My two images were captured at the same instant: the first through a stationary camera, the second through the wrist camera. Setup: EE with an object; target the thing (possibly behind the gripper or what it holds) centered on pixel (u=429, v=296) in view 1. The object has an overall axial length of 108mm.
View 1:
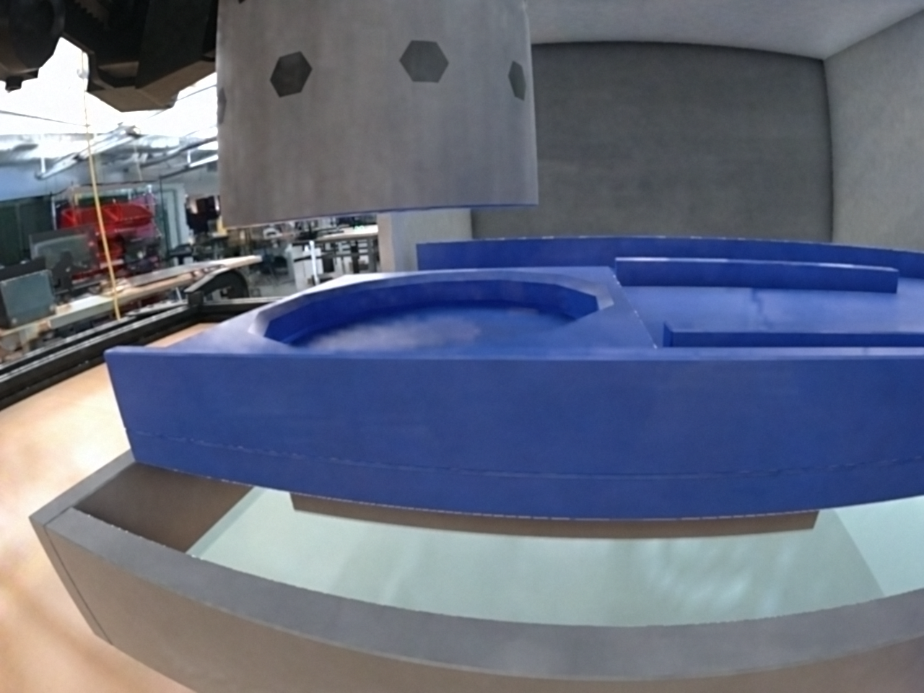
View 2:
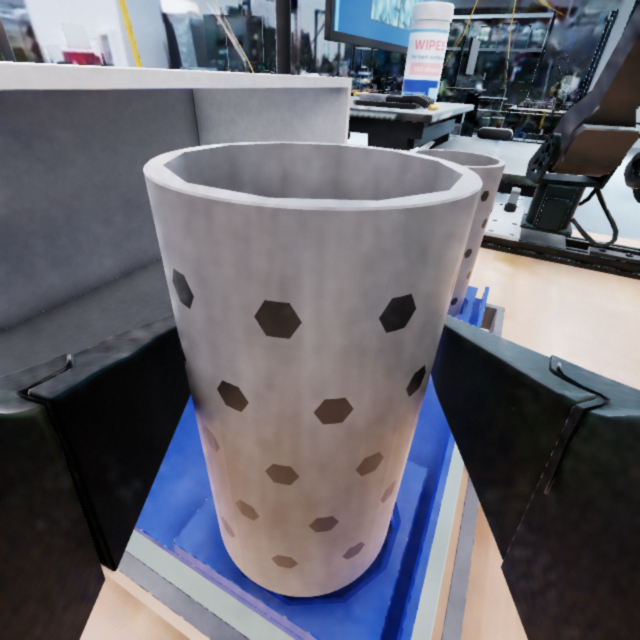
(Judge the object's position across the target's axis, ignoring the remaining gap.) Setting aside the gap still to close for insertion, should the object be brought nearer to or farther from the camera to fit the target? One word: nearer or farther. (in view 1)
nearer
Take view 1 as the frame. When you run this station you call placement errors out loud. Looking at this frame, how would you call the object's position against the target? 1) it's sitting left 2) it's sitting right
1
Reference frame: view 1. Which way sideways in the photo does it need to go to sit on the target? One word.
right
